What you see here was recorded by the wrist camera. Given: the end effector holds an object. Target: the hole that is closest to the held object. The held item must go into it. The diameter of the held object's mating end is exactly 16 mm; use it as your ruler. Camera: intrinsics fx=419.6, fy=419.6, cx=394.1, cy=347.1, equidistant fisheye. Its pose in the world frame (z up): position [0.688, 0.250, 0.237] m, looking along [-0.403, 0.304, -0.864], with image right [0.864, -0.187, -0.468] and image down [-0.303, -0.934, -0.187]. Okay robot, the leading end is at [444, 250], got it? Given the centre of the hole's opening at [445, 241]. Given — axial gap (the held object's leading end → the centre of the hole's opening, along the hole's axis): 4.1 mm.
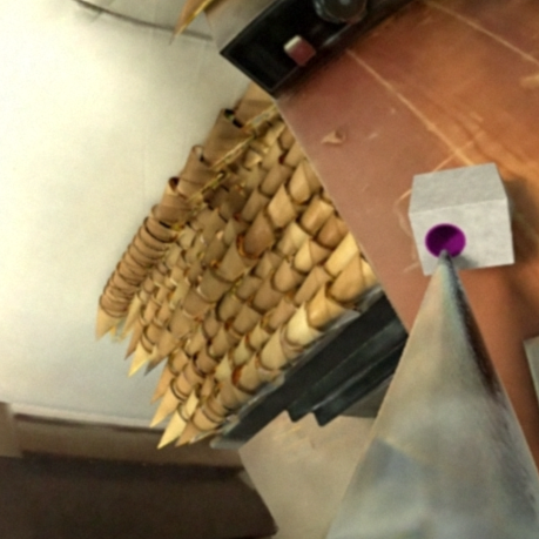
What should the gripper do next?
Swing the object's tail end 5.2 deg toward the viewer, pivoting on its leading end. Shift the object 3 mm toward the viewer. Then push it straight in.

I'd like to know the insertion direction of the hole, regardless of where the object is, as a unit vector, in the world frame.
[0.00, 0.85, -0.53]

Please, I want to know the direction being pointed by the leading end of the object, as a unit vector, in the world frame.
[0.03, 0.89, -0.46]
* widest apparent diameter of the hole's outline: 36 px
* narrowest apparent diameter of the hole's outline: 31 px
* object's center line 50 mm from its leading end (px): [446, 327]
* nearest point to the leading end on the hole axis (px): [445, 245]
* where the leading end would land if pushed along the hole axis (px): [444, 246]
